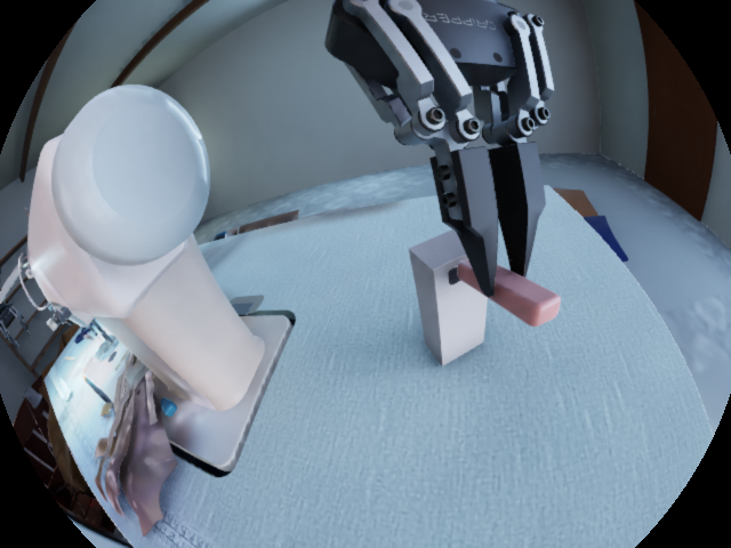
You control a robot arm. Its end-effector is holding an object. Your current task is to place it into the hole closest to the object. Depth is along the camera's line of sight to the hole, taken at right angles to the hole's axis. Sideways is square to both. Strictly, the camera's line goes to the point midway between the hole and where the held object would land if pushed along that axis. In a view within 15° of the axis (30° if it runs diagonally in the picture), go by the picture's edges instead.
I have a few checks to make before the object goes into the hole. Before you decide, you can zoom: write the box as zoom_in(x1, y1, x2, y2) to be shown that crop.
zoom_in(420, 230, 550, 360)
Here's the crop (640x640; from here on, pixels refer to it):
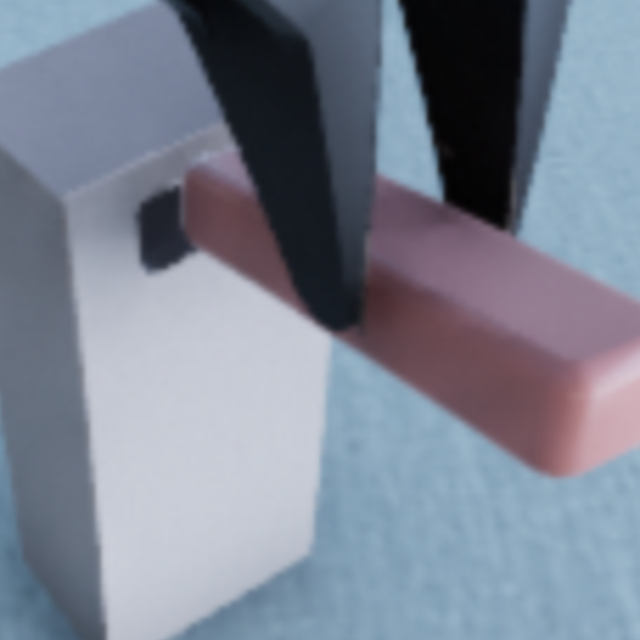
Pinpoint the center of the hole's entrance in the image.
[207, 206]
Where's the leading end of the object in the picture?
[235, 182]
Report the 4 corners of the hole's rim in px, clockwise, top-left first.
[135, 199], [271, 131], [272, 213], [141, 280]
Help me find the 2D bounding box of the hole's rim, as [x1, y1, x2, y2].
[135, 131, 272, 280]
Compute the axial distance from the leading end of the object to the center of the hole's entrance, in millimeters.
1
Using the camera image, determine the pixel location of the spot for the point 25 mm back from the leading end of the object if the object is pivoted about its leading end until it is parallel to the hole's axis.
[390, 305]
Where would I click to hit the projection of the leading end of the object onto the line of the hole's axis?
[215, 212]
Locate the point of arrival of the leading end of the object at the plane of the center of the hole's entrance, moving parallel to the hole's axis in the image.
[227, 176]
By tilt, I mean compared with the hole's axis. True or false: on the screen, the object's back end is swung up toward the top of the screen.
True
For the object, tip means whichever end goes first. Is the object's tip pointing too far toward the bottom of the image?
Yes
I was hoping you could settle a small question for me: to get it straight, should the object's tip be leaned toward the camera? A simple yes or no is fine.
Yes
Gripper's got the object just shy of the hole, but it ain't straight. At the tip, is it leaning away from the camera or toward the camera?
Away
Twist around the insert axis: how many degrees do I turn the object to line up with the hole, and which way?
11°, counterclockwise
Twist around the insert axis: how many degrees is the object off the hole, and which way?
11°, clockwise
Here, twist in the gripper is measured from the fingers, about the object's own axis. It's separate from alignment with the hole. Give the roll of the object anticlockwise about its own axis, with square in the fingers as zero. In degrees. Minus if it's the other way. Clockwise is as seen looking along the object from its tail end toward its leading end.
-7
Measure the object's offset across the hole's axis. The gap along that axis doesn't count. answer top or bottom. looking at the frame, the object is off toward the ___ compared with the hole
top
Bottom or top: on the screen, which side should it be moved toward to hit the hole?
bottom
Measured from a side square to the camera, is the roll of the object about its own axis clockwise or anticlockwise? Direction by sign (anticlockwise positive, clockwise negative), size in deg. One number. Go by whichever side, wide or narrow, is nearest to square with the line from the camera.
34
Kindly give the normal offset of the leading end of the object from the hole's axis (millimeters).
4
